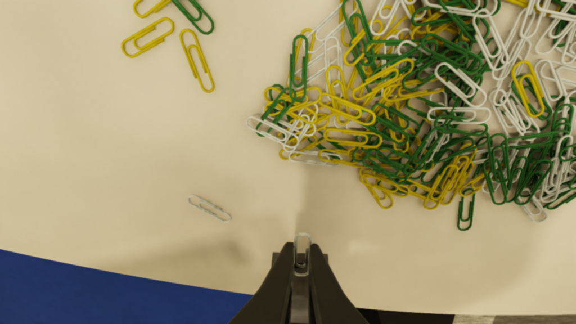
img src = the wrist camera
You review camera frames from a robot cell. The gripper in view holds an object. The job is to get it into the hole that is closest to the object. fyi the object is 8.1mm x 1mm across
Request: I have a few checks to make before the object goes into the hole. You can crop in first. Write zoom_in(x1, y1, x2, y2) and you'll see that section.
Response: zoom_in(250, 220, 350, 320)
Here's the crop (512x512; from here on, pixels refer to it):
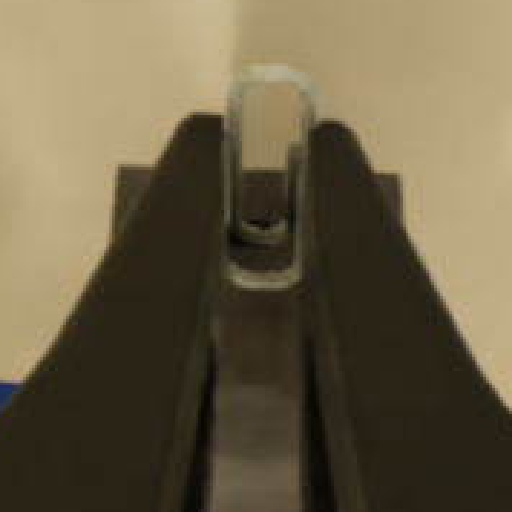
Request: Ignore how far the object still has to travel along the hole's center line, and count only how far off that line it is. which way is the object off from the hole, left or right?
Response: right
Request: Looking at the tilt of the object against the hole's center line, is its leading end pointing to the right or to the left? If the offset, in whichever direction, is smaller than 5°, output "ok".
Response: ok
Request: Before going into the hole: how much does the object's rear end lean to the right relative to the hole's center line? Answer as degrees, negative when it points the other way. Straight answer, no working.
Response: +0.5
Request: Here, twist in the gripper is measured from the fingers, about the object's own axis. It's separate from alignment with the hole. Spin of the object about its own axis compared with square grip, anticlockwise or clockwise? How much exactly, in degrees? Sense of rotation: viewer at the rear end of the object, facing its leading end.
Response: 1.4° clockwise
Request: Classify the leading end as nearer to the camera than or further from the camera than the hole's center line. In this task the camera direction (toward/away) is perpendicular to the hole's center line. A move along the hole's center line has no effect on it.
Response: Nearer
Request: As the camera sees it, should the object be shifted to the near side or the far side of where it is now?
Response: the far side
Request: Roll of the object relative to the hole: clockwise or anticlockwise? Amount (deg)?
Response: 2.2° clockwise
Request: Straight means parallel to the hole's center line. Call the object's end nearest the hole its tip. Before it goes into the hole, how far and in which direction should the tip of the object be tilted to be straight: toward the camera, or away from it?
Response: 5.9° away from the camera
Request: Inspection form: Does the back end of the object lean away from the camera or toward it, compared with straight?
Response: The back end leans 5.9° away from the camera.
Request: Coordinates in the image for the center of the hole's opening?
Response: [220, 232]
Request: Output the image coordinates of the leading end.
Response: [260, 286]
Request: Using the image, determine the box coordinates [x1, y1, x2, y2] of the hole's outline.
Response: [168, 217, 272, 247]
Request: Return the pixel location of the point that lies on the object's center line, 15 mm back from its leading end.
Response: [263, 182]
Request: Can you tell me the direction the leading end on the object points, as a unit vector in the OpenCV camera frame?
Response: [0.01, 0.81, 0.59]
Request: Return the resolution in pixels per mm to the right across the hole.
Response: 10.9
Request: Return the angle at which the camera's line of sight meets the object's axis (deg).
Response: 30.2
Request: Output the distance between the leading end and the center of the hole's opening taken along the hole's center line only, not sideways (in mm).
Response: 3.3
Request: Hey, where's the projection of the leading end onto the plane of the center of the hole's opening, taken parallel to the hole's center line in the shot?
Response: [260, 302]
